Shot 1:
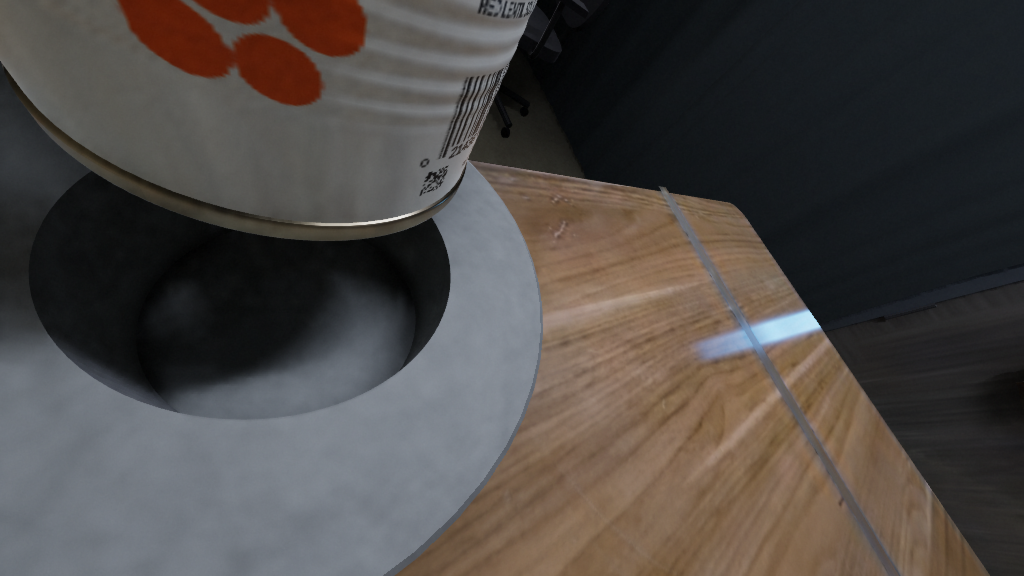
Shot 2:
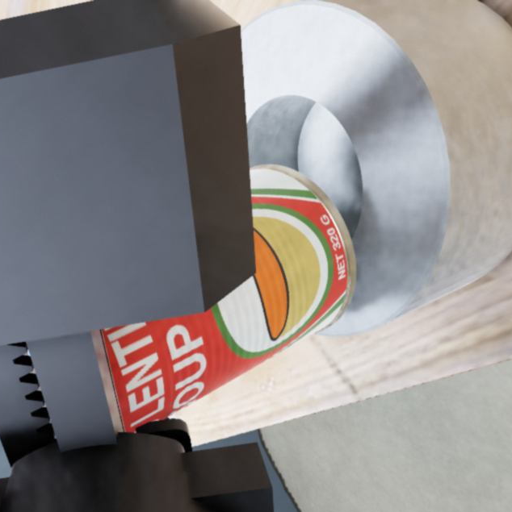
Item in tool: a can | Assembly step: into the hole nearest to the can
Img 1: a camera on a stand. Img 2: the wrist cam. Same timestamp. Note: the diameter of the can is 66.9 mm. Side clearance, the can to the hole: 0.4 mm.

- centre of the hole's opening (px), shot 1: x=300, y=250
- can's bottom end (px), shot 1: x=306, y=110
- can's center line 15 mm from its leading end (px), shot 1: x=303, y=27
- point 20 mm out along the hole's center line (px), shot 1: x=297, y=187
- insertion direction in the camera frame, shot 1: [-0.50, 0.44, 0.75]
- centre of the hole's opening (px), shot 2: x=291, y=185
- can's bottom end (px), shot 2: x=280, y=251
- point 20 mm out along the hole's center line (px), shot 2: x=251, y=197
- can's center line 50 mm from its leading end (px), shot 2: x=177, y=299
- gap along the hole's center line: 17 mm
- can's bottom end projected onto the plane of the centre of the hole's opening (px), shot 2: x=313, y=239
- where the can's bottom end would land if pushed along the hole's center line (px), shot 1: x=307, y=170

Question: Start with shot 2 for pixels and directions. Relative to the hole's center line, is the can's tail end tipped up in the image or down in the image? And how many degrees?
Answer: down, 4 deg

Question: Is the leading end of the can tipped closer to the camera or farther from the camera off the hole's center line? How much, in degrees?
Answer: farther, 2 deg

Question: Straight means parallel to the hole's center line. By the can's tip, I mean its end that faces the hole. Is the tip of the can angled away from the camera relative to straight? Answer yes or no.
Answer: yes

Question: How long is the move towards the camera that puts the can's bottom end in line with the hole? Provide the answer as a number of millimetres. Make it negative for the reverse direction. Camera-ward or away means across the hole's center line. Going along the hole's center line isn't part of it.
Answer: -3

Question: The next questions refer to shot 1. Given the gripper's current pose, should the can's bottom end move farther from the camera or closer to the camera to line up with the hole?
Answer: closer

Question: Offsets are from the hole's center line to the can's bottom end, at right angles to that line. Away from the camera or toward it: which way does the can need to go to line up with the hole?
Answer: toward

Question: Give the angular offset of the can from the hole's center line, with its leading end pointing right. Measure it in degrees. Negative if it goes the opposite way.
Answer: 1
